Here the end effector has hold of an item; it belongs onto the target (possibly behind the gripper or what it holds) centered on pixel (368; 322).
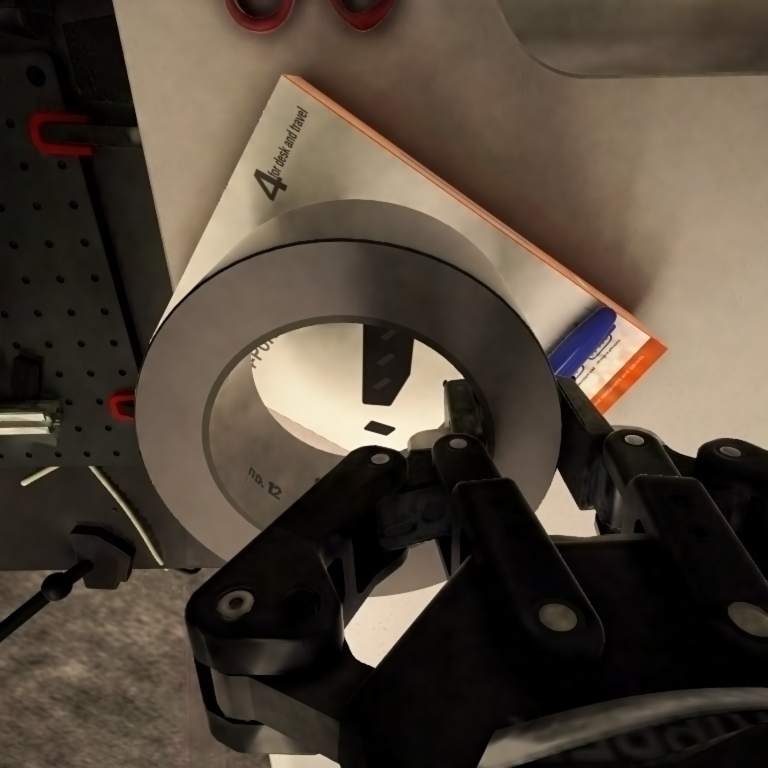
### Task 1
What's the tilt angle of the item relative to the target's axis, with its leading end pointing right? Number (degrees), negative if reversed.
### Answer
0
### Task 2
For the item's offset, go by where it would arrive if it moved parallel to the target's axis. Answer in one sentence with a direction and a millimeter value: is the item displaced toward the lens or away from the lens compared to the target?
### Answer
It is displaced 1.4 mm toward the lens.
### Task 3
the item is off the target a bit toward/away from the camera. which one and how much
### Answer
toward, 1.4 mm
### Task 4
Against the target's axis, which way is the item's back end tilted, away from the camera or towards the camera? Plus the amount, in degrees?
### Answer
0 degrees
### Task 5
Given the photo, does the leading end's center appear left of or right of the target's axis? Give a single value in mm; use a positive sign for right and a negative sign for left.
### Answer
-1.7
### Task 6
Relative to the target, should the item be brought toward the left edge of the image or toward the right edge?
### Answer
It should be brought toward the right edge.
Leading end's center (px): x=358, y=369
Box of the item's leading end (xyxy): [193, 199, 524, 497]
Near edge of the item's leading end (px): x=376, y=200
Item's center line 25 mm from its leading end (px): x=354, y=405
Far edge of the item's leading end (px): x=345, y=496
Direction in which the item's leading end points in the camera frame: [0.02, -0.48, 0.88]
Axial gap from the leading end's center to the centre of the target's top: 48.7 mm
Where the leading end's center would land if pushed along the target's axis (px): x=364, y=319
